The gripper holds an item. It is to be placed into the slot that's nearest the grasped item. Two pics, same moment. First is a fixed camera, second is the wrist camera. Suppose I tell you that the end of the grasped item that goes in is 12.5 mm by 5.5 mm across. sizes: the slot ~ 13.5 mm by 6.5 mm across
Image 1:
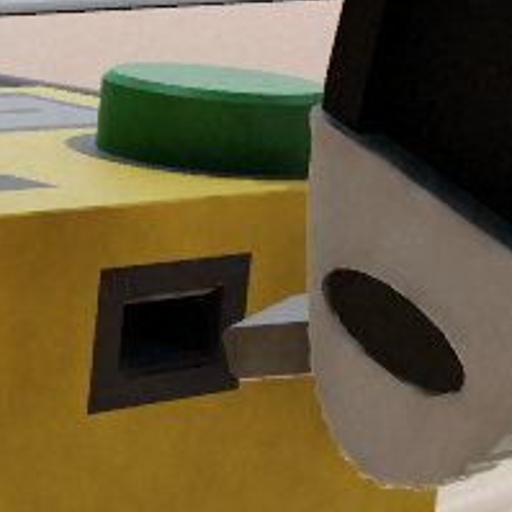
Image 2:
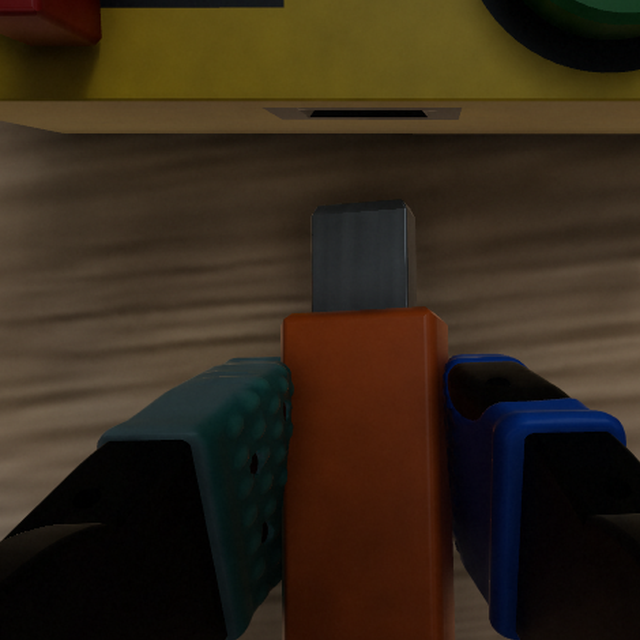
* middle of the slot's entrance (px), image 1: (171, 331)
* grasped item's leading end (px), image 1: (256, 338)
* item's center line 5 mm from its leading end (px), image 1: (295, 334)
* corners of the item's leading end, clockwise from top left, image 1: (214, 329), (285, 295), (297, 346), (226, 382)
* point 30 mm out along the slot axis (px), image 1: (401, 391)
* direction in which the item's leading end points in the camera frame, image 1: [-0.80, 0.13, 0.58]
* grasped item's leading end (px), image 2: (363, 205)
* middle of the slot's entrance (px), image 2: (366, 113)
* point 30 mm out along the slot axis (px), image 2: (367, 345)
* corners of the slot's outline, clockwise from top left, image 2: (304, 110), (423, 110), (423, 116), (312, 116)
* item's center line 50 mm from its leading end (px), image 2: (369, 604)
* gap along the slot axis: 11.6 mm
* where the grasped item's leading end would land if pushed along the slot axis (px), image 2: (362, 112)
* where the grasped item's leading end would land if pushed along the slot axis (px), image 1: (170, 316)
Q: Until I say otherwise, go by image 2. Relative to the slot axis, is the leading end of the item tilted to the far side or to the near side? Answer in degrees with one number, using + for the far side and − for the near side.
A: 15
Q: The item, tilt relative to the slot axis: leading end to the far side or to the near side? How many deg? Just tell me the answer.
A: far side, 15°
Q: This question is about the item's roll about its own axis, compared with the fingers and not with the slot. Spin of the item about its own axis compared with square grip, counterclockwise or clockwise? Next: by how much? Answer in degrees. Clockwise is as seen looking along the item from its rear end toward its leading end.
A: counterclockwise, 11°
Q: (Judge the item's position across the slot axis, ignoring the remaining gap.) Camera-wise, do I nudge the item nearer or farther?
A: farther
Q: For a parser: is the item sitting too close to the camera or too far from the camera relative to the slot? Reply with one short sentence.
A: It is too close to the camera.
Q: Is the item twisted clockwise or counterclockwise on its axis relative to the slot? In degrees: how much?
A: counterclockwise, 11°
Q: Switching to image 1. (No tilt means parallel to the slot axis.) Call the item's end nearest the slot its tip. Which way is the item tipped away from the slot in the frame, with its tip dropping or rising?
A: dropping
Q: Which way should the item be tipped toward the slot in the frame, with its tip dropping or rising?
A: rising
